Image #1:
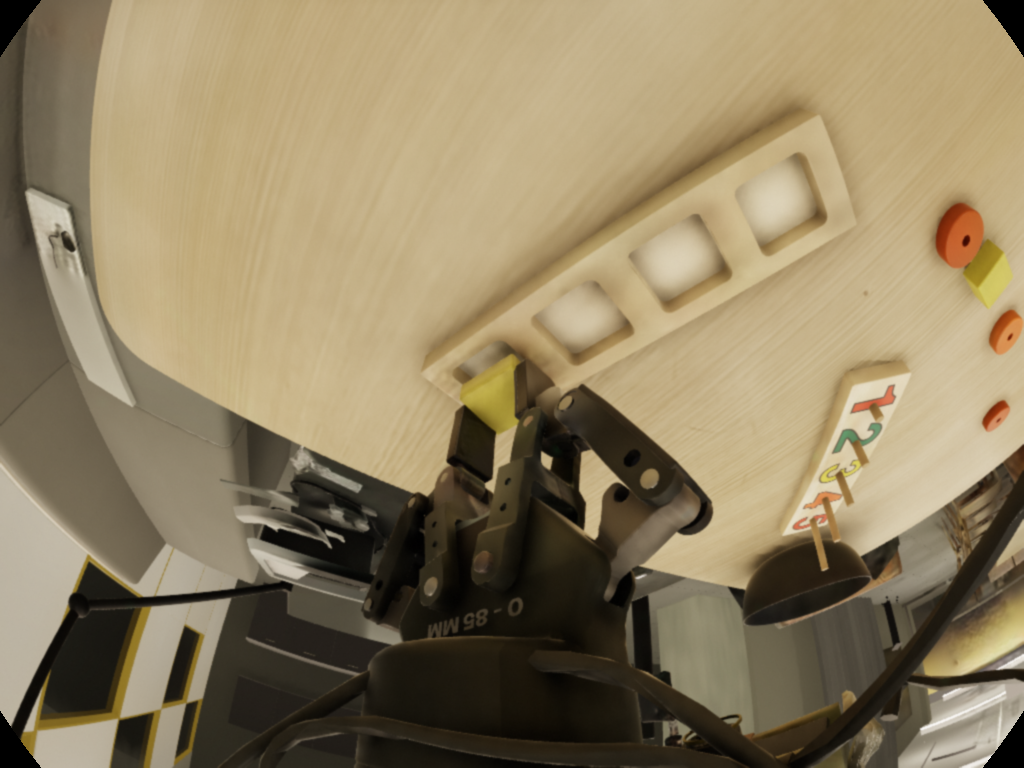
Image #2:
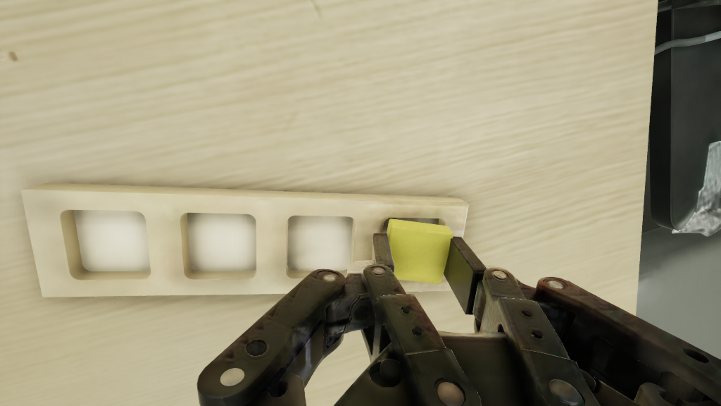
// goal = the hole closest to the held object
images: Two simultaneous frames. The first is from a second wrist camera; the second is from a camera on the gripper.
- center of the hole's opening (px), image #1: (498, 378)
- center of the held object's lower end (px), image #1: (505, 389)
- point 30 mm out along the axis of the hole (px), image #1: (493, 424)
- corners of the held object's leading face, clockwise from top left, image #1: (460, 385), (512, 352), (549, 392), (498, 421)
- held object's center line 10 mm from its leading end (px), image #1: (504, 402)
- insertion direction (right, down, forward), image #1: [0.06, -0.70, 0.71]
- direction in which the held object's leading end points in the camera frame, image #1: [0.02, -0.60, 0.80]
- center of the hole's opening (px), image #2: (411, 248)
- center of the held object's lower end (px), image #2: (413, 246)
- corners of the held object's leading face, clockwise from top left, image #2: (389, 217), (448, 225), (435, 274), (379, 267)
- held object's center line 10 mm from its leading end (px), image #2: (416, 255)
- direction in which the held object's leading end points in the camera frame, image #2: [-0.03, -0.32, 0.95]
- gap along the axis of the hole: 5.8 mm
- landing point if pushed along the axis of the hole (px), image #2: (410, 242)
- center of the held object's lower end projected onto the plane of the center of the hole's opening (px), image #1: (506, 380)
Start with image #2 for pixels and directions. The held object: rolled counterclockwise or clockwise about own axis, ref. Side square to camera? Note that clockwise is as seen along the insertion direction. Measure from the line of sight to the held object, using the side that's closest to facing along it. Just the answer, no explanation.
clockwise
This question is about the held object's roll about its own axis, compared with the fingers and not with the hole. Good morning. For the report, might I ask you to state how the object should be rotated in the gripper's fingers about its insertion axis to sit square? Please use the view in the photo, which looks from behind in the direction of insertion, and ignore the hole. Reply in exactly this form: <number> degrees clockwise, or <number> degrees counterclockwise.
6 degrees counterclockwise
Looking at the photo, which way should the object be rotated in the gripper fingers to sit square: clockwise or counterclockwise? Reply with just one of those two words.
counterclockwise
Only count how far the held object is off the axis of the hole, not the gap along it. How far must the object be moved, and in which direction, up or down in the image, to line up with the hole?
3.6 mm down
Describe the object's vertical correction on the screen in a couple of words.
Move it down
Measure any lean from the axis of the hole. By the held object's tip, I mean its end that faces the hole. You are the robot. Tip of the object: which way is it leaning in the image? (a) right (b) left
a
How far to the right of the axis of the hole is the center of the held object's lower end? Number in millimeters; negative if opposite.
-1.3
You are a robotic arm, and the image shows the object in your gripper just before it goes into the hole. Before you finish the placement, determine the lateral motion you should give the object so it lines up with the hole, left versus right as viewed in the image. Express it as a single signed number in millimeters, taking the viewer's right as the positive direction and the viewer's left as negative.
+1.3 mm
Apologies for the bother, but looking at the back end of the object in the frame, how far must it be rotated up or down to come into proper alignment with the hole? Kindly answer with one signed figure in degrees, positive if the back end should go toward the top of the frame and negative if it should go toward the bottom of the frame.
+3°
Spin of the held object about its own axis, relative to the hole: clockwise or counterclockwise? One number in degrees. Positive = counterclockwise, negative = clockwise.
-4
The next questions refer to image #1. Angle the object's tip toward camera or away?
toward
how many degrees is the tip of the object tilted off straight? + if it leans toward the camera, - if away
-8°
